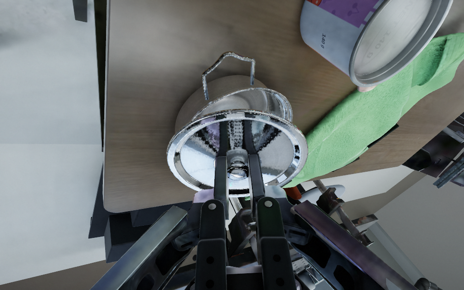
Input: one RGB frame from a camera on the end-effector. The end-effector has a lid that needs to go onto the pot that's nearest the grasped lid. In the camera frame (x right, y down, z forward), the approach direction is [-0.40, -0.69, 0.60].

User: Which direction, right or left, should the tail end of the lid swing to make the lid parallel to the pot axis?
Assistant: Right
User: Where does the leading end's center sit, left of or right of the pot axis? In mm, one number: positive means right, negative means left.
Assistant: -7
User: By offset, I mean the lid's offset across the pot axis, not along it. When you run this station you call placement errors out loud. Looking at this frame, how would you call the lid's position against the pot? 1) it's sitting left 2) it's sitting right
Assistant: 1
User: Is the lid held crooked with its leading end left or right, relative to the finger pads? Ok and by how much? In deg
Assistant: 0°
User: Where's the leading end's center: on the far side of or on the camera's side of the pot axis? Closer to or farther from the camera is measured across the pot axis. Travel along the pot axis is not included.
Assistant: Camera's side
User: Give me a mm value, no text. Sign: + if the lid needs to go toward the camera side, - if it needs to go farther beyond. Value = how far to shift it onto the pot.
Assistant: -9
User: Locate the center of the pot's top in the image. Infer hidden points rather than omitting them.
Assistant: (238, 142)
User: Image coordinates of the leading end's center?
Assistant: (237, 159)
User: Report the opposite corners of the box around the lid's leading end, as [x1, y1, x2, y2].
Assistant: [177, 115, 297, 190]
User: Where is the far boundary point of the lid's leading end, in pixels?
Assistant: (252, 188)
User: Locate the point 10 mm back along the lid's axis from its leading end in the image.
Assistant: (237, 171)
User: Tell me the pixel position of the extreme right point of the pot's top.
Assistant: (292, 110)
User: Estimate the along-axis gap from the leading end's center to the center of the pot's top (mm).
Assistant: 20 mm
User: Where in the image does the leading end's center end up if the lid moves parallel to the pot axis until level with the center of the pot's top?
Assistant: (226, 141)
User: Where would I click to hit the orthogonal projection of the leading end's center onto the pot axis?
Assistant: (249, 160)
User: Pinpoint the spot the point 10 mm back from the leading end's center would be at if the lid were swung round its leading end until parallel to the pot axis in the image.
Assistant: (243, 170)
